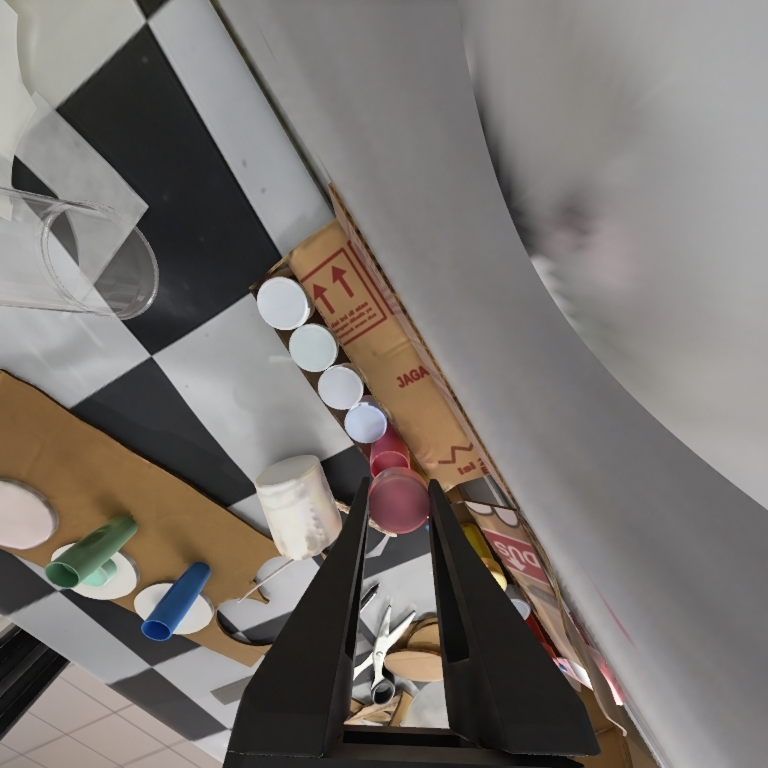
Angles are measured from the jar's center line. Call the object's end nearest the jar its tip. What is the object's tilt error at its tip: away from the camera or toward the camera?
The tip is off by 11.1° away from the camera.
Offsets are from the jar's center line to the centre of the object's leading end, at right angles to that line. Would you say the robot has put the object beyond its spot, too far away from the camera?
No
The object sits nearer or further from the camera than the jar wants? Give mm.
Nearer, 3.7 mm.
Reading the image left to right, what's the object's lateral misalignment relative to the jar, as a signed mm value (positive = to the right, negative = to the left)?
+3.9 mm
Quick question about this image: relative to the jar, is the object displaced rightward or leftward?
It's displaced rightward.
